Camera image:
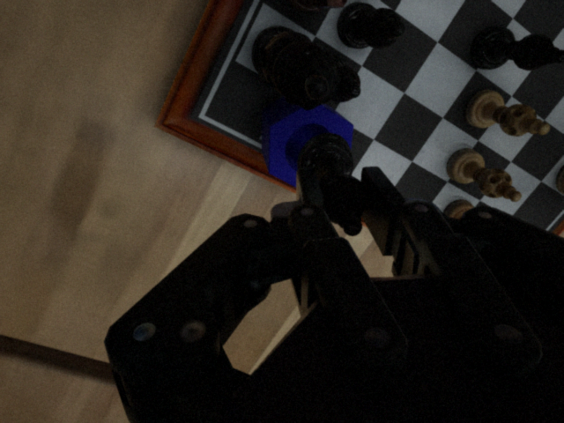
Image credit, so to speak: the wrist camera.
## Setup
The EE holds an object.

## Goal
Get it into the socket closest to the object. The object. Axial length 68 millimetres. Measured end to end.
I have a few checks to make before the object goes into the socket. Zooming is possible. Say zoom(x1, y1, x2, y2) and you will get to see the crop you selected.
zoom(230, 80, 450, 300)
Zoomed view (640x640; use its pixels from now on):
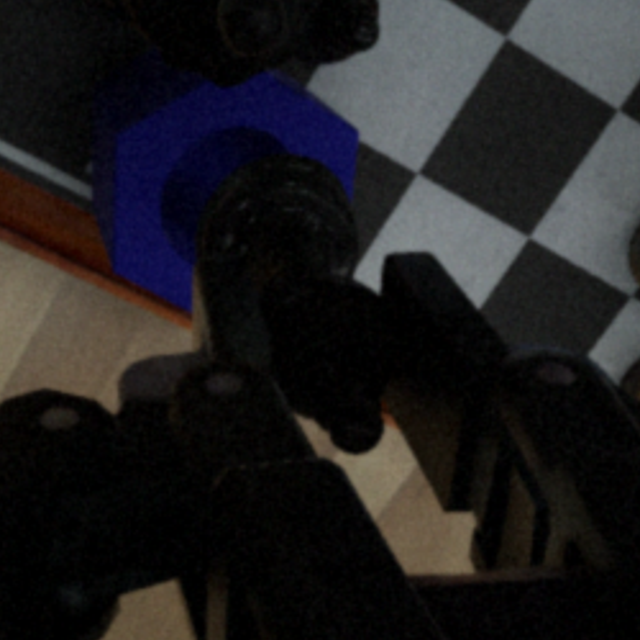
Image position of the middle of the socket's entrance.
(234, 203)
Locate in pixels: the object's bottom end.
(278, 235)
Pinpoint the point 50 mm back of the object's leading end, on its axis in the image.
(330, 366)
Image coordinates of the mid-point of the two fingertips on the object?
(310, 313)
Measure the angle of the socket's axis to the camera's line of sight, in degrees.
21°
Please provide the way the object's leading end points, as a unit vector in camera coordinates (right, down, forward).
[-0.05, -0.48, 0.88]
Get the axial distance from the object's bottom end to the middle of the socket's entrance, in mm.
43.3 mm
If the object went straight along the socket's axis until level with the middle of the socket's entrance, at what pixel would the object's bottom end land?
(228, 168)
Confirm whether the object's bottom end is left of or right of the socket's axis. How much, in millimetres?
left, 1.7 mm
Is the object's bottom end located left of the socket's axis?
yes
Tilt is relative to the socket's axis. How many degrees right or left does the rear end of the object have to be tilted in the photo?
5° right.
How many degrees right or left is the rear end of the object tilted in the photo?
5° left.
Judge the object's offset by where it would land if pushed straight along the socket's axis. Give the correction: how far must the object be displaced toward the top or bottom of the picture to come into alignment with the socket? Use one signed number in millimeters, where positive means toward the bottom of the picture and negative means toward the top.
+7.7 mm
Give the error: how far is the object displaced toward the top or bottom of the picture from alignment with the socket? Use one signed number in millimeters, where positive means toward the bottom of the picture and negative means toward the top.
-7.7 mm
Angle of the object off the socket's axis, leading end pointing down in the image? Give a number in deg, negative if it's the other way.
-2
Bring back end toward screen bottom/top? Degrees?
Toward screen top, 2°
